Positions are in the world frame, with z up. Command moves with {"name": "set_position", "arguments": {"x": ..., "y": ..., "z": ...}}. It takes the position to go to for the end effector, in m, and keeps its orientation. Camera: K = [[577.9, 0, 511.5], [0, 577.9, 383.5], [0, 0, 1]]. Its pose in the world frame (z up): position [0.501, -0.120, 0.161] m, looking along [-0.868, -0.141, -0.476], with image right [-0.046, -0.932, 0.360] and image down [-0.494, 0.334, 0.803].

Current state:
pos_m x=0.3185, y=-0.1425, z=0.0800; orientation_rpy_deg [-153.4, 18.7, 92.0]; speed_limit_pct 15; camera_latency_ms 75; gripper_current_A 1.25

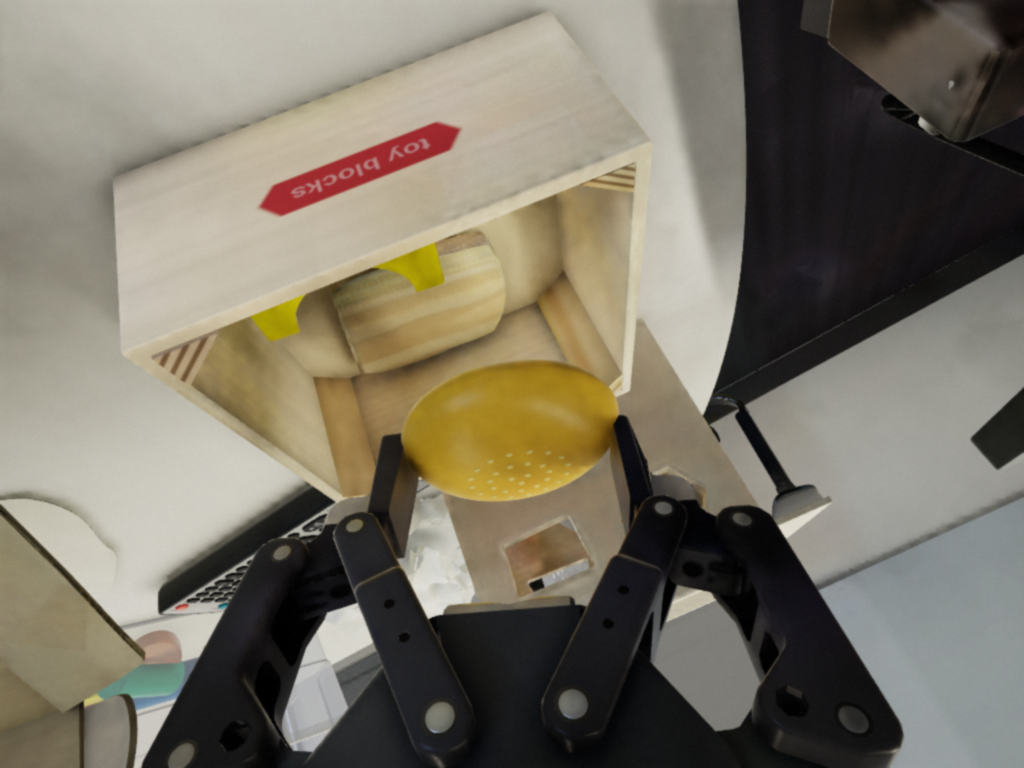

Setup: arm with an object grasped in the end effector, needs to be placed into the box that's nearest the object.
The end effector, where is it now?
x=0.3185, y=-0.1425, z=0.0800

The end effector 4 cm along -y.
{"name": "set_position", "arguments": {"x": 0.3185, "y": -0.1825, "z": 0.0800}}

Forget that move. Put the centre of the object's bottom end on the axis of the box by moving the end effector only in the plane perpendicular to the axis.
{"name": "set_position", "arguments": {"x": 0.3290, "y": -0.1307, "z": 0.0800}}
